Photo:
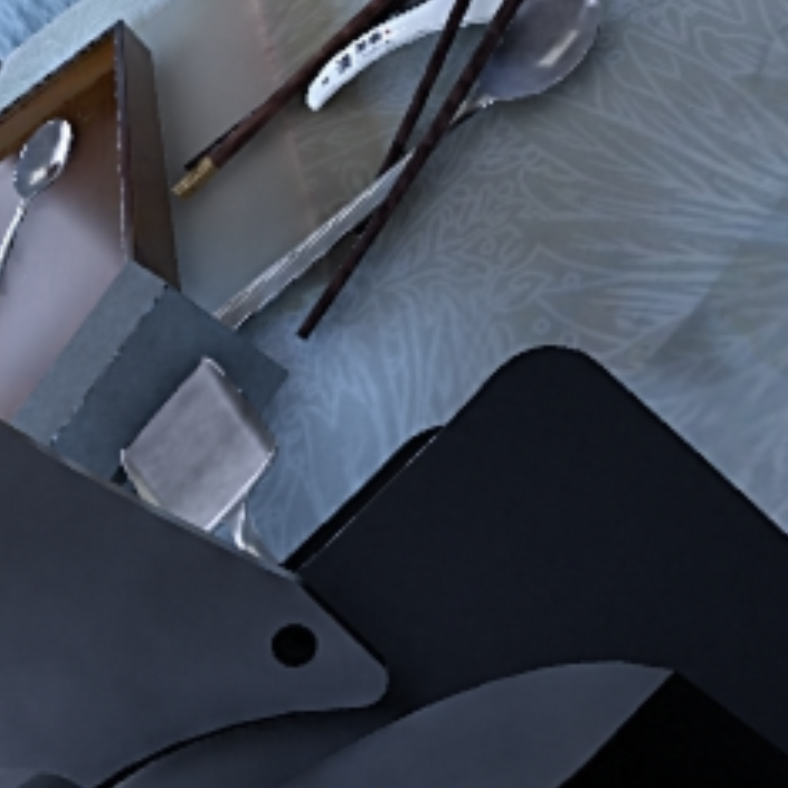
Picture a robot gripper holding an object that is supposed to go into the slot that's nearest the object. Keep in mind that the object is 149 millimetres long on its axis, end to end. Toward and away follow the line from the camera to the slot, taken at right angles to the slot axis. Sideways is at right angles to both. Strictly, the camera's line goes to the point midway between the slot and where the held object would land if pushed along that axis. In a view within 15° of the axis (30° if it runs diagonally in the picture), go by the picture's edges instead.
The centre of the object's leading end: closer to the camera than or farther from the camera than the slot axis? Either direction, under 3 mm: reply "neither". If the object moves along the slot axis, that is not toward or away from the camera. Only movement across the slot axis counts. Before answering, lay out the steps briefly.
Leading end at [163, 405], slot at [143, 446]
Gap along the axis ≈ 5.6 mm
Pushed straight in, it lands at [154, 397]
Its miss has a component of 26.0 px closer to the camera
Scale that way ≈ 2.69 px/mm
Offset = 26.0 / 2.69 = 9.7 mm
Answer: closer

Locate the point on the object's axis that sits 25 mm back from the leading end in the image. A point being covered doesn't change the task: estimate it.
[197, 452]

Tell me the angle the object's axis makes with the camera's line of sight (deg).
37

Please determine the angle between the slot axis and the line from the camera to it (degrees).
40

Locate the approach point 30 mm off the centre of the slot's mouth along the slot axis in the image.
[195, 496]

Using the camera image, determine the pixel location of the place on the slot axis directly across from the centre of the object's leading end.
[152, 455]

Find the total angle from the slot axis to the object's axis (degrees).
9
